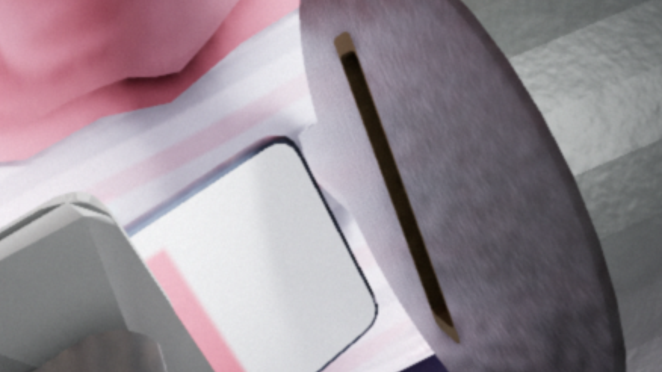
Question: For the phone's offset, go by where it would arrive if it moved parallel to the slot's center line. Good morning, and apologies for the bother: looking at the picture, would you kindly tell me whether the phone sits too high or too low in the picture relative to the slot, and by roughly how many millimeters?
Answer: Too low, by 2 mm
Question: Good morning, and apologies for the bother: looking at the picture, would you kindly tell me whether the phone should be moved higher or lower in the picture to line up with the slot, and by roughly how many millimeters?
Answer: Higher, by 2 mm
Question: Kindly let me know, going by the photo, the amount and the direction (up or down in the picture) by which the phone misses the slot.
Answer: Down, 2 mm
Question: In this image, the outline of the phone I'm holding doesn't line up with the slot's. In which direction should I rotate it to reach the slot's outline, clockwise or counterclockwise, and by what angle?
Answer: Counterclockwise, 7°.
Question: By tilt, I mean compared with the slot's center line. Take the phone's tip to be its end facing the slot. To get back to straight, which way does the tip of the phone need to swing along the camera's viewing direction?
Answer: Toward the camera
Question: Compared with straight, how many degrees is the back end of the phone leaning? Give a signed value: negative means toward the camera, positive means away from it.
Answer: -12°
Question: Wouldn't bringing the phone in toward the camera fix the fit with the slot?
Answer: Yes
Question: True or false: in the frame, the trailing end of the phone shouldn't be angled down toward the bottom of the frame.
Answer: True
